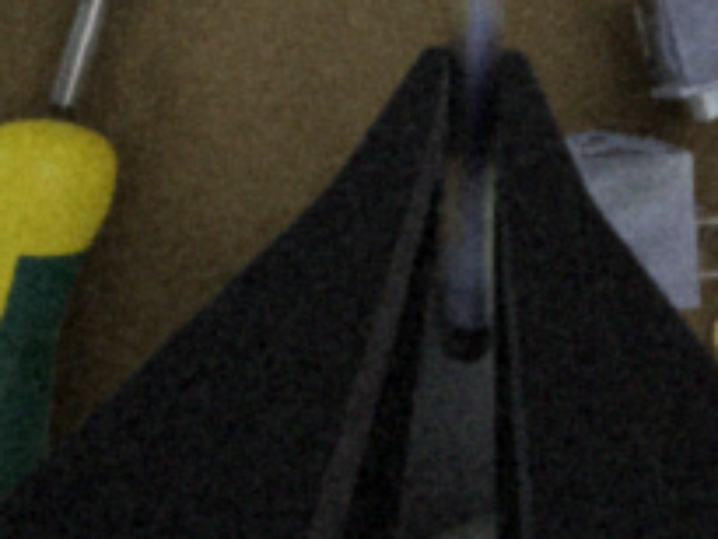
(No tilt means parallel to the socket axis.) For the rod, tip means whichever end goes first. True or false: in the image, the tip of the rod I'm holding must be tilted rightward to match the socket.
False
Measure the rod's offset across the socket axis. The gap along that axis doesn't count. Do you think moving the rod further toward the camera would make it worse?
No
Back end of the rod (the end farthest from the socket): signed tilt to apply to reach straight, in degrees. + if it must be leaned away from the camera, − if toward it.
2°
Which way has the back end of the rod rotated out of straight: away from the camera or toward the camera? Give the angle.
Toward the camera, 2°
